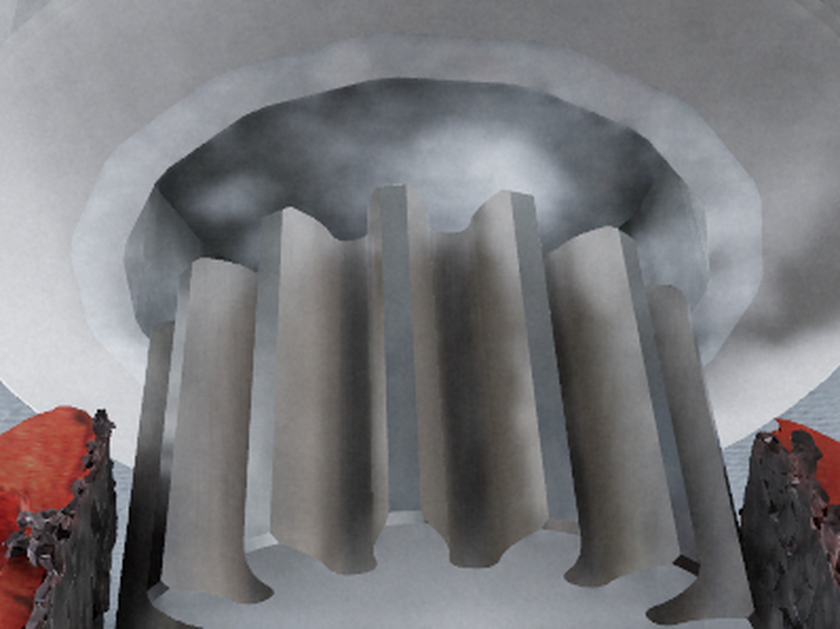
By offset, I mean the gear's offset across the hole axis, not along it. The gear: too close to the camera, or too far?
Too far
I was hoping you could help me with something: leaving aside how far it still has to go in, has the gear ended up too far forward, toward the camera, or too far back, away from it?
back
